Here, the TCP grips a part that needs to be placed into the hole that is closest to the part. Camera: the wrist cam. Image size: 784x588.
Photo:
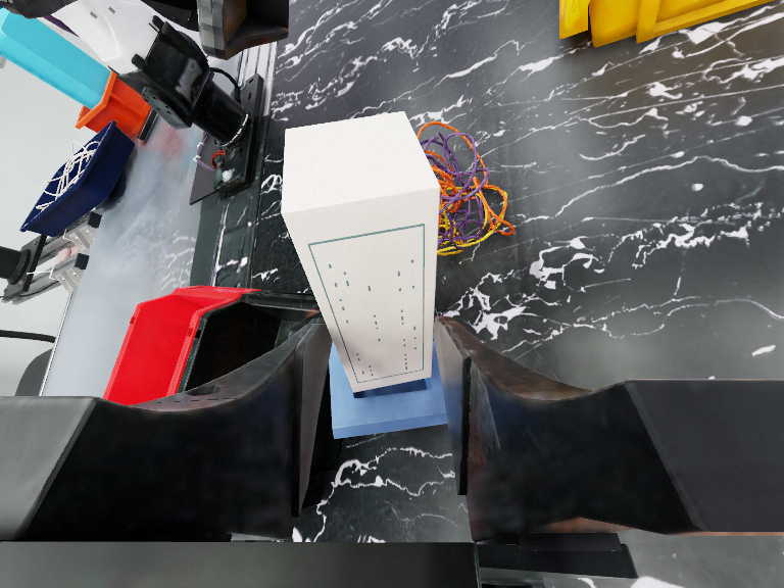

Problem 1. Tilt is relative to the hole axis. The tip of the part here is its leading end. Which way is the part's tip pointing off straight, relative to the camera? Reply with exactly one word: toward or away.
away
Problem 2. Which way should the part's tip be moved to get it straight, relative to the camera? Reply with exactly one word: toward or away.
toward
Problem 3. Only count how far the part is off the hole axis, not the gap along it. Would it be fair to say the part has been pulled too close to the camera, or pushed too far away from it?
pulled
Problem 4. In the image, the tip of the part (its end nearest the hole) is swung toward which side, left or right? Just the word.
right
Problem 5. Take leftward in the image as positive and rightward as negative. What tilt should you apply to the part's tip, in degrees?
8°
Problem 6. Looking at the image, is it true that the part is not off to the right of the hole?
Yes
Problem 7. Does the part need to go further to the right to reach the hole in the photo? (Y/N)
Y
